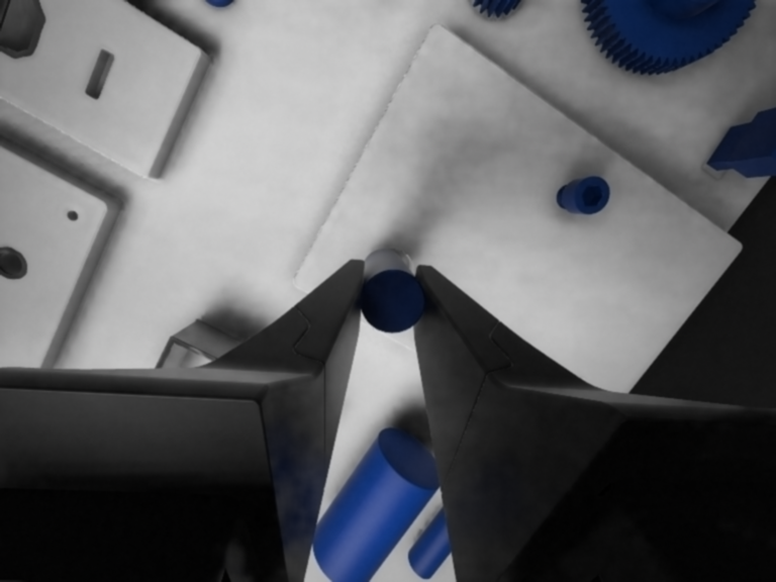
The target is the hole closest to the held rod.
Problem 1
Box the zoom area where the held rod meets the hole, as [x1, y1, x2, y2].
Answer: [320, 220, 430, 330]
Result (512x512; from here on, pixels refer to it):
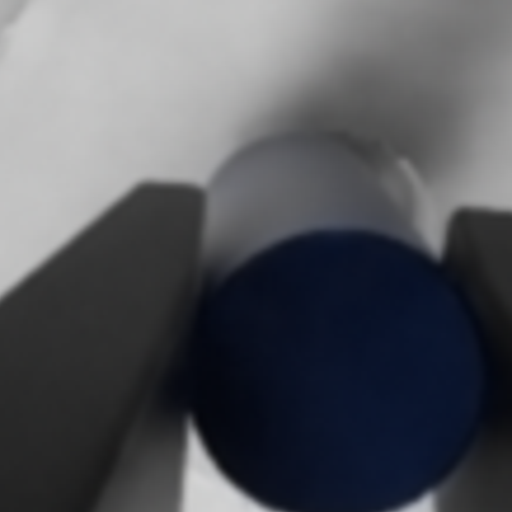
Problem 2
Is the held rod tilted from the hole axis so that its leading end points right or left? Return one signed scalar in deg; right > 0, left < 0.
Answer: -1
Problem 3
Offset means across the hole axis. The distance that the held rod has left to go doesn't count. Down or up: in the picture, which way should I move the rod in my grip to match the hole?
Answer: down
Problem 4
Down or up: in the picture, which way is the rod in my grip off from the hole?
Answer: up
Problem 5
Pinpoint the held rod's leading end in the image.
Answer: (293, 230)
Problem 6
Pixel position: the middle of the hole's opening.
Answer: (333, 234)
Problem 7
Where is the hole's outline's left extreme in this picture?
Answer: (233, 235)
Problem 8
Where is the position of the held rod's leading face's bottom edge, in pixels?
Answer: (293, 325)
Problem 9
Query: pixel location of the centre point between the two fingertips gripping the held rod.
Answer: (294, 270)
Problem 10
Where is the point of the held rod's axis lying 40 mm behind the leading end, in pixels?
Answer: (327, 341)
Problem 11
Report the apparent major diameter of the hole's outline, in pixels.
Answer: 200 px
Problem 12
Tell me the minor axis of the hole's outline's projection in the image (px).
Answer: 196 px
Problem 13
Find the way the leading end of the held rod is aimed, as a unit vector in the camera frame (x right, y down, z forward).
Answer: [-0.06, -0.22, 0.97]
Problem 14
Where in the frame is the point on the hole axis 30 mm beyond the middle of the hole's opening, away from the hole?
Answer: (361, 310)
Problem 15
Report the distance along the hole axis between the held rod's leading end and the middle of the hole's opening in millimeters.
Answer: Unclear from nearly end-on: probably 1 to 15 mm. A side view would help.
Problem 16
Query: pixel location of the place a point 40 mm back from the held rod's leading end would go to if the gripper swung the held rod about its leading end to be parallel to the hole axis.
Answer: (317, 343)
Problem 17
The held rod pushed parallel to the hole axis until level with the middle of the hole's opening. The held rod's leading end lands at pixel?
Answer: (292, 224)
